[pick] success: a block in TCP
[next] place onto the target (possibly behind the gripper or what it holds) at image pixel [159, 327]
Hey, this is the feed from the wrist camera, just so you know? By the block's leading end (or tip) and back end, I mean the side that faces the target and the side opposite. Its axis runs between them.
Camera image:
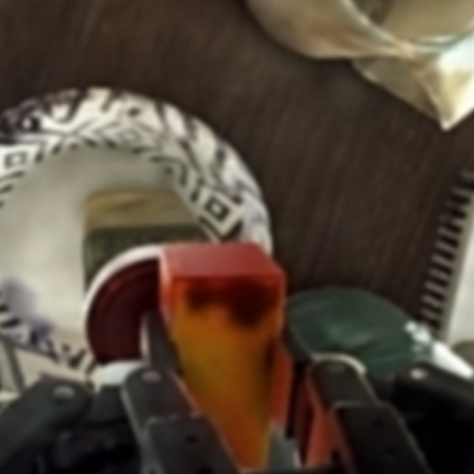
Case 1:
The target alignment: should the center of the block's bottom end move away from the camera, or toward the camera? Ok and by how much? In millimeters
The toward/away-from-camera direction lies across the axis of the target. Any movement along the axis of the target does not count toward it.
Toward, 7.6 mm
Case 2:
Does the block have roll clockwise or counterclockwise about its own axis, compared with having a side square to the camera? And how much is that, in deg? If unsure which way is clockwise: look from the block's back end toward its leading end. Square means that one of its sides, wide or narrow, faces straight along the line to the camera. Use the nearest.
Clockwise, 21°
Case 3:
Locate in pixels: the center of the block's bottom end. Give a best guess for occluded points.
[206, 337]
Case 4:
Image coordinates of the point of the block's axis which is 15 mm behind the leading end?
[214, 359]
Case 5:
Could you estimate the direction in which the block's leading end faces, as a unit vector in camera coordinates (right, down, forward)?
[-0.02, -0.20, 0.98]
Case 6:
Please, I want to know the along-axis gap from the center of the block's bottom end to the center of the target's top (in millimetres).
1.3 mm
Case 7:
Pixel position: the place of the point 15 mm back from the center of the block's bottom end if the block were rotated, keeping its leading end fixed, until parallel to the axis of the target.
[215, 359]
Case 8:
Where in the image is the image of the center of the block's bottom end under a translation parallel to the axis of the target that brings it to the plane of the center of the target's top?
[205, 335]
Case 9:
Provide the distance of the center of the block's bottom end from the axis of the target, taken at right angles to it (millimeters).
14.4 mm
